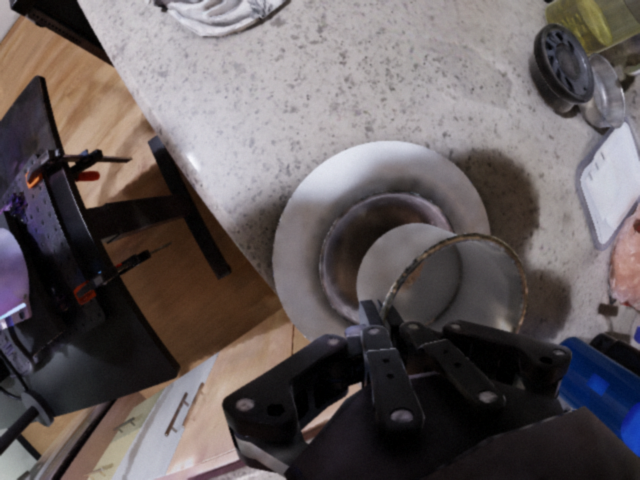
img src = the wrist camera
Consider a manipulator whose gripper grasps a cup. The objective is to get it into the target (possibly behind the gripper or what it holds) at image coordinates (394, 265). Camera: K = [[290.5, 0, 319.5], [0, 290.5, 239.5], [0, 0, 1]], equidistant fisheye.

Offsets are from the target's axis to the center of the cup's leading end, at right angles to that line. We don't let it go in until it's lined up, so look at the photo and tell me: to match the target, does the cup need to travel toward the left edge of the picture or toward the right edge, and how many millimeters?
Toward the left edge, 5.3 mm
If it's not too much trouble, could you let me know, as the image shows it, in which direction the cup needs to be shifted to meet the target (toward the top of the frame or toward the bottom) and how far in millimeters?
Toward the top of the frame, 3.7 mm
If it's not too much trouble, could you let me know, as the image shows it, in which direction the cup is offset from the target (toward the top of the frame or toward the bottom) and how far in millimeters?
Toward the bottom of the frame, 3.7 mm
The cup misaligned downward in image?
Yes
